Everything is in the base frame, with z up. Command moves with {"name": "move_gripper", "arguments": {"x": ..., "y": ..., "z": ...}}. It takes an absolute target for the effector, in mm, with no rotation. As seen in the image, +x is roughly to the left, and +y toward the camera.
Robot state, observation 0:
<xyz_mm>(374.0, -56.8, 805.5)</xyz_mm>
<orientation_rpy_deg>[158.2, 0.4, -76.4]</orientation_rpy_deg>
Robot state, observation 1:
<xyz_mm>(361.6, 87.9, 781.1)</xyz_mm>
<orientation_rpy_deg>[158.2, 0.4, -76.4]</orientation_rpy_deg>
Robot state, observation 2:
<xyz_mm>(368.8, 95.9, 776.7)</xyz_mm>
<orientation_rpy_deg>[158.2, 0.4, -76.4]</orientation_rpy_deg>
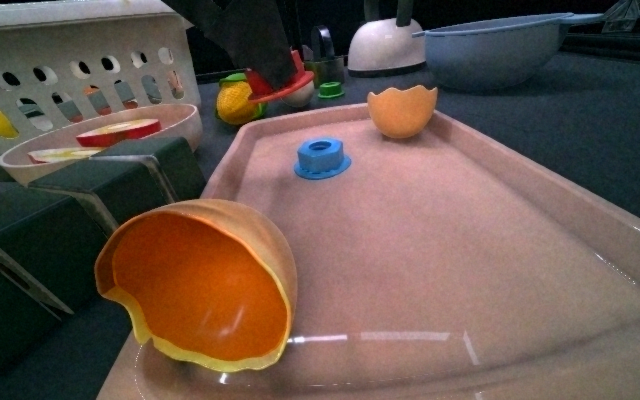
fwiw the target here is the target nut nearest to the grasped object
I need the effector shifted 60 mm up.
{"name": "move_gripper", "arguments": {"x": 368.8, "y": 95.9, "z": 836.7}}

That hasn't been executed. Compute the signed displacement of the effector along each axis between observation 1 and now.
(7.2, 8.0, -4.4)
